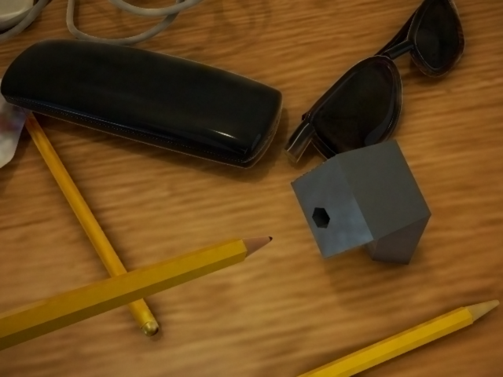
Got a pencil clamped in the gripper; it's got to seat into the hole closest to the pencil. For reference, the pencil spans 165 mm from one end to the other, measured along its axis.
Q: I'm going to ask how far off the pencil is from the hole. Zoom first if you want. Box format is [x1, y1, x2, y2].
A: [180, 150, 350, 320]
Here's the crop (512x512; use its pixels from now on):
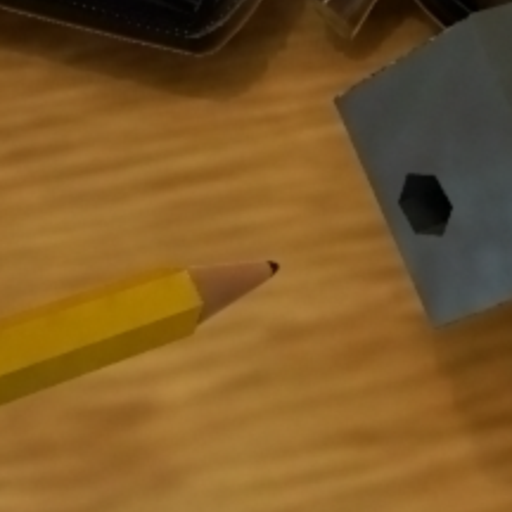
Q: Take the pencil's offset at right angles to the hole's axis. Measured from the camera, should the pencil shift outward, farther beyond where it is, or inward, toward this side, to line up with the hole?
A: Outward
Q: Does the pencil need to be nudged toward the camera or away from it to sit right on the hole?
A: Away from it
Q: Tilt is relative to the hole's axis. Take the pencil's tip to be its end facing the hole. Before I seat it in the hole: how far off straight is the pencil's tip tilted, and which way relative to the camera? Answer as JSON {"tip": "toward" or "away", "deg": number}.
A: {"tip": "away", "deg": 3.0}
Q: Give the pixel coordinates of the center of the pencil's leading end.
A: (276, 266)
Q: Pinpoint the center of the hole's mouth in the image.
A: (424, 204)
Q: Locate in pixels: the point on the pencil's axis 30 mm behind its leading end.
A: (54, 342)
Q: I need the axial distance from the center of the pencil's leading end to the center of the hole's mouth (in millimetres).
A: 25.9 mm
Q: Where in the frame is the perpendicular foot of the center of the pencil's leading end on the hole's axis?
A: (267, 263)
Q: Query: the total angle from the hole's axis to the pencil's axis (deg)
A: 3.2°
